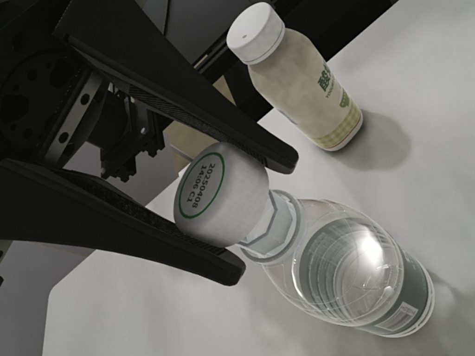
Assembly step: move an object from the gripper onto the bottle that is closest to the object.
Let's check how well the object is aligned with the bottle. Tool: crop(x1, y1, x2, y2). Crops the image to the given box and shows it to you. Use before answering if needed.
crop(130, 140, 330, 340)
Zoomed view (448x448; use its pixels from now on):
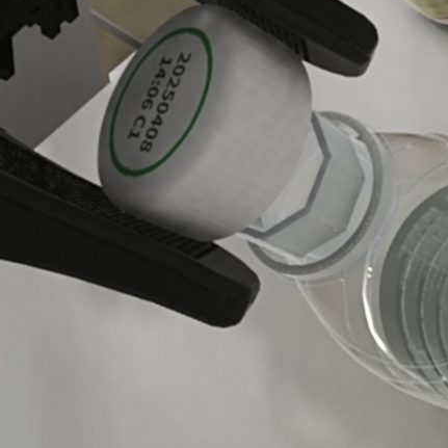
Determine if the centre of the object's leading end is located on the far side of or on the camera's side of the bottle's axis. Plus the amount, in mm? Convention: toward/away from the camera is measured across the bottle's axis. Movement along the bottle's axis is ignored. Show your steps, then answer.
Leading end at [234, 138], bottle at [265, 167]
Gap along the axis ≈ 19.4 mm
Pushed straight on, it lands at [309, 180]
Its miss has a component of 45.2 px towards the camera
Scale that way ≈ 4.48 px/mm
Offset = 45.2 / 4.48 = 10.1 mm
So: Camera's side, 10.1 mm
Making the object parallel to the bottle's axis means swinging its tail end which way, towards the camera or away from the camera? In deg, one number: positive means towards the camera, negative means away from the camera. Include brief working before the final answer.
Leading end at [234, 138]
10 mm back along its center line: [182, 112]
If it were straight, that would be at [188, 113]
The difference has a component of 7.0 px away from the camera
At about 4.62 px/mm, that's 7.0 / 4.62 = 1.5 mm
Its tail end leans asin(1.5 / 10) = 9° that way, so its leading end points towards the camera
So: 9
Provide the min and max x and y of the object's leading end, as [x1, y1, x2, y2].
[166, 43, 314, 243]
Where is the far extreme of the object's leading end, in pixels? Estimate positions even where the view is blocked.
[186, 112]
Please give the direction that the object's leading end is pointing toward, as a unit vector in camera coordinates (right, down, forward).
[0.72, 0.41, 0.55]
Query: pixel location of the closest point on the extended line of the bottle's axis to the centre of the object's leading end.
[190, 126]
